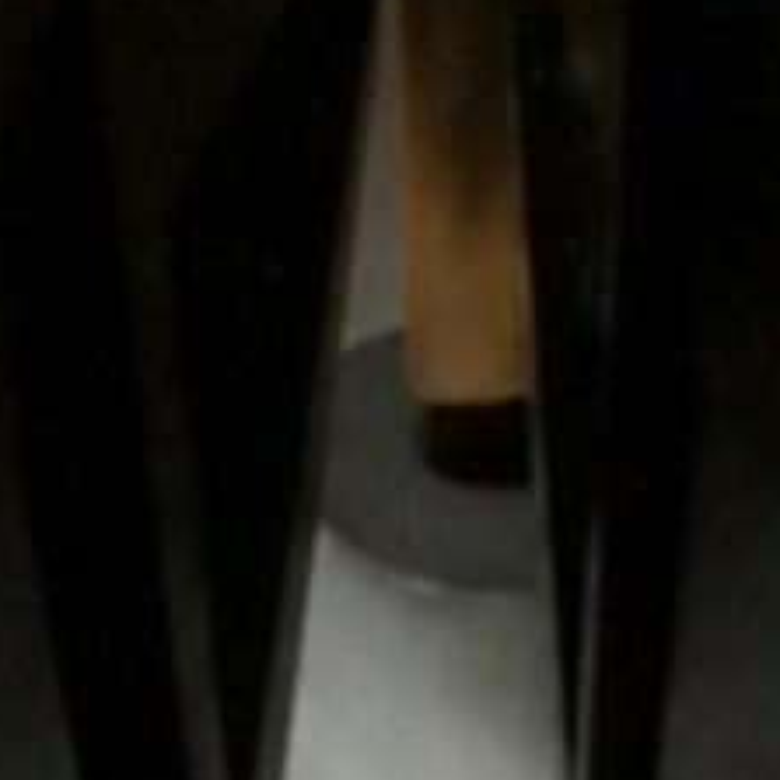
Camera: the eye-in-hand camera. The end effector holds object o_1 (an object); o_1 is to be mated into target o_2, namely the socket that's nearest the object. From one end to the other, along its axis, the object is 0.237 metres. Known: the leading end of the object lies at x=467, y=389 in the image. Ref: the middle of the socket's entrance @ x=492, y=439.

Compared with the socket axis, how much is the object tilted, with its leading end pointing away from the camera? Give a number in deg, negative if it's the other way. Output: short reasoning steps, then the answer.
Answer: If it were straight, the object would be seen about 54° from end-on
It's seen about 73° from end-on
Its back end leans 73 - 54 = 19° further from the camera, so its leading end points nearer to the camera
=> -19
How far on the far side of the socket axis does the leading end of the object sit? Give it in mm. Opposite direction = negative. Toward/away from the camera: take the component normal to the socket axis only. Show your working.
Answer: Leading end at x=467, y=389, socket at x=492, y=439
Gap along the axis ≈ 10.2 mm
Pushed straight in, it lands at x=458, y=535
Its miss has a component of 98.5 px nearer to the camera
Scale that way ≈ 10.87 px/mm
Offset = 98.5 / 10.87 = 9.1 mm
=> -9.1
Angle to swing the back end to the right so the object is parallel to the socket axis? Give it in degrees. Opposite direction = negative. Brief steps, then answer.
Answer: Leading end at x=467, y=389
10 mm back along its center line: x=465, y=215
If it were straight, that would be at x=476, y=237
The difference has a component of 13.4 px to the left
At about 17.58 px/mm, that's 13.4 / 17.58 = 0.8 mm
Its back end leans asin(0.8 / 10) = 5° that way, so its leading end points to the right
=> 5
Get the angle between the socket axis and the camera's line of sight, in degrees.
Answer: 52°
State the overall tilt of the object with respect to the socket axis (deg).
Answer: 19°
